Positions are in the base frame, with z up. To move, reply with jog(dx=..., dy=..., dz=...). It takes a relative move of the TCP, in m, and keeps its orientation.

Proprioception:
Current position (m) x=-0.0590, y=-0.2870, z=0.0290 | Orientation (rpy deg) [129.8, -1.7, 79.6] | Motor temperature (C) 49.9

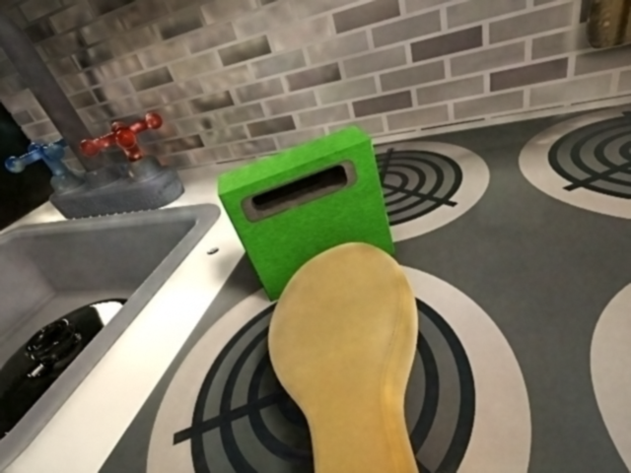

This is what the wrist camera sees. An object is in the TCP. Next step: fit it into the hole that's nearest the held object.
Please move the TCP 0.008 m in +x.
jog(dx=0.0080, dy=0.0000, dz=0.0000)
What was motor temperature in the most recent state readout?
49.9 C
